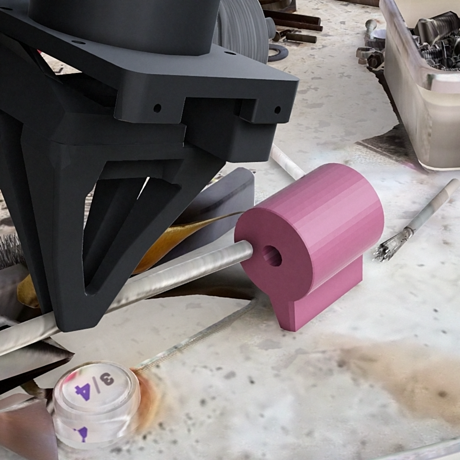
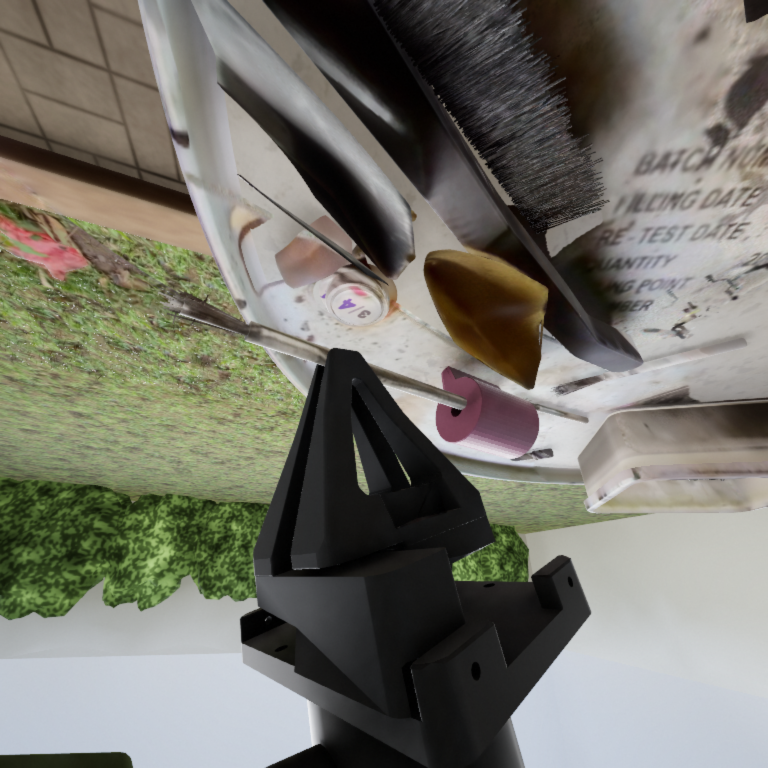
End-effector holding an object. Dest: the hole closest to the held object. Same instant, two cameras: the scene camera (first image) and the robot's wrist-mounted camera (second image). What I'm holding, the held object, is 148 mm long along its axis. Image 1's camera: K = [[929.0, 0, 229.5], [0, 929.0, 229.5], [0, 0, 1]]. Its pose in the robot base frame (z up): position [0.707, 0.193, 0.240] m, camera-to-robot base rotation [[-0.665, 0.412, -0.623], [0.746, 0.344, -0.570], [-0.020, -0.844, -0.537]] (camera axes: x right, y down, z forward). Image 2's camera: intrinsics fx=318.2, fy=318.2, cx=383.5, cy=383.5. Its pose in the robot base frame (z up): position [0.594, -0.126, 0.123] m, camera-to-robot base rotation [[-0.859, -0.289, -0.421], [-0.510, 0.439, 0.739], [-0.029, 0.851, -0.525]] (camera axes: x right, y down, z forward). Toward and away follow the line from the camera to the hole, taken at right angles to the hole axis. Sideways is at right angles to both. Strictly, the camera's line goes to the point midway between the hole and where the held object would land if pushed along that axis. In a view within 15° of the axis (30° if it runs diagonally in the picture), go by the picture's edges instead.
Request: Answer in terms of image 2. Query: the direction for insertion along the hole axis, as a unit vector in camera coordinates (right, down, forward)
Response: [0.86, 0.29, 0.42]

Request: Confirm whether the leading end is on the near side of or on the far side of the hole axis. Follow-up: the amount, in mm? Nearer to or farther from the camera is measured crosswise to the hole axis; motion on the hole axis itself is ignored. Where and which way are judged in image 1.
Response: far side, 5 mm

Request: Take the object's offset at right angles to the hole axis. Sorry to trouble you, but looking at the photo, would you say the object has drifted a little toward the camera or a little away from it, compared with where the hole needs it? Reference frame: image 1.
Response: away

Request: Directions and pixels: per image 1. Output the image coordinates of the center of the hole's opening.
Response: (272,256)

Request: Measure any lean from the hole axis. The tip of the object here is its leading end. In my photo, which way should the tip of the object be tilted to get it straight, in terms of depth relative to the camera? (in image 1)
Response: Away from the camera

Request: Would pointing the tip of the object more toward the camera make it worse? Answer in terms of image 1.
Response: Yes

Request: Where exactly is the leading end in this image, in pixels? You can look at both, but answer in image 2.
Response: (463,403)

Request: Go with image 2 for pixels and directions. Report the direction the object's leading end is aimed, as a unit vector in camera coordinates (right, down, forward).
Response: [0.77, 0.27, 0.58]

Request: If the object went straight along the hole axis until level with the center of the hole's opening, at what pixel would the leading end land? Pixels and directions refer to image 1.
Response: (254,244)

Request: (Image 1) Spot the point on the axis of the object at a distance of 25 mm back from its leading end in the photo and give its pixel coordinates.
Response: (198,266)

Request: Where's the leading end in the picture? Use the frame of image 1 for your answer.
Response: (248,248)

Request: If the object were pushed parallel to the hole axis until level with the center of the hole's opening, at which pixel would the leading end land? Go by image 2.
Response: (467,405)

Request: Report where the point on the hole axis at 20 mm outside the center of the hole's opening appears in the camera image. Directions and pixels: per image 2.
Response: (430,400)

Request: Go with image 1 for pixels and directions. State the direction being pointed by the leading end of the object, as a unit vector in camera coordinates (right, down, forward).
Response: [0.77, -0.27, 0.57]

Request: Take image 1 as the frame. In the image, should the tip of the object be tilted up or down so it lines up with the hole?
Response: up

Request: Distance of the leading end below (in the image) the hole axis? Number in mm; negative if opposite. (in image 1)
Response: -8

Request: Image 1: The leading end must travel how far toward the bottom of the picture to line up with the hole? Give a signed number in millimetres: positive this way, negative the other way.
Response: 8

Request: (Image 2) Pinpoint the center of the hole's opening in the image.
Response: (456,409)
